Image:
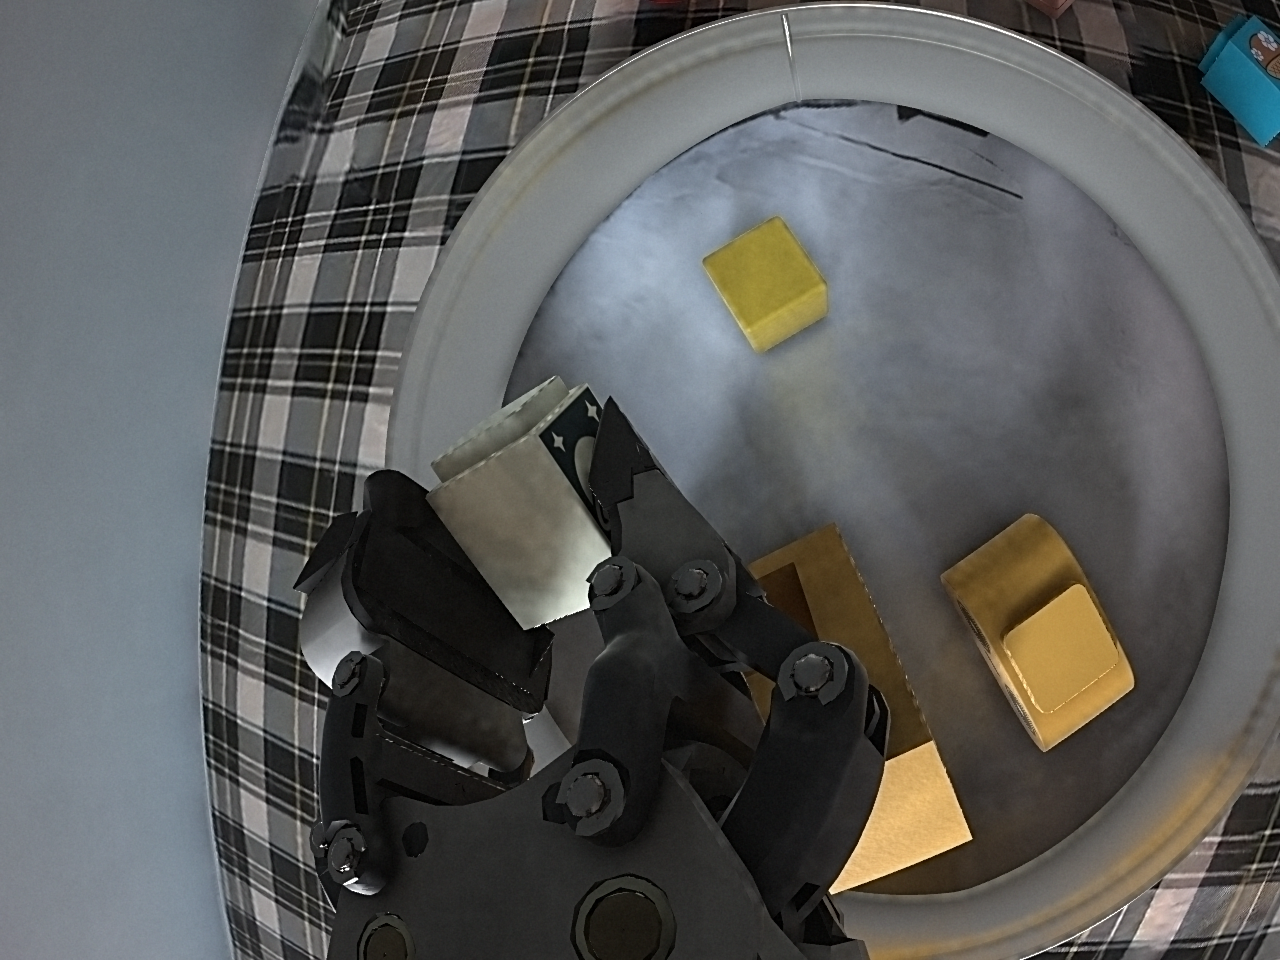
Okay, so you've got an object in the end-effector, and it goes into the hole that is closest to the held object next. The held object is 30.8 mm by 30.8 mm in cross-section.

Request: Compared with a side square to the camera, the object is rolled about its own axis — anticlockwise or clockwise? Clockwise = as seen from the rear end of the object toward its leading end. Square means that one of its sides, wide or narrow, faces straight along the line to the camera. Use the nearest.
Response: Clockwise

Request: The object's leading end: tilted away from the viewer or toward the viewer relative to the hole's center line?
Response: Toward

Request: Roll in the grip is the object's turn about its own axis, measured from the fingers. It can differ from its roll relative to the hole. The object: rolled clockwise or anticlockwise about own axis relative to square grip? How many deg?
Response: Clockwise, 10 degrees

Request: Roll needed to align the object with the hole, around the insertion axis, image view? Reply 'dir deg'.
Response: ccw 12

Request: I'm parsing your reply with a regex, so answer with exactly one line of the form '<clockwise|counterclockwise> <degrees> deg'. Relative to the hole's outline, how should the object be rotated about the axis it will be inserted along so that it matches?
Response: counterclockwise 12 deg
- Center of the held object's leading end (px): [599, 570]
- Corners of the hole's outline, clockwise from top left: [681, 614], [793, 561], [820, 644], [685, 702]
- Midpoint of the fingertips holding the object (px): [544, 473]
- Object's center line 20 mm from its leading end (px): [549, 499]
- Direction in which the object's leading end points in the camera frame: [0.52, 0.81, 0.26]
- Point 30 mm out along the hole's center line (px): [683, 536]
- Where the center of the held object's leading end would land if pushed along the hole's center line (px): [670, 664]
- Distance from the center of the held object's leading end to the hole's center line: 20.3 mm
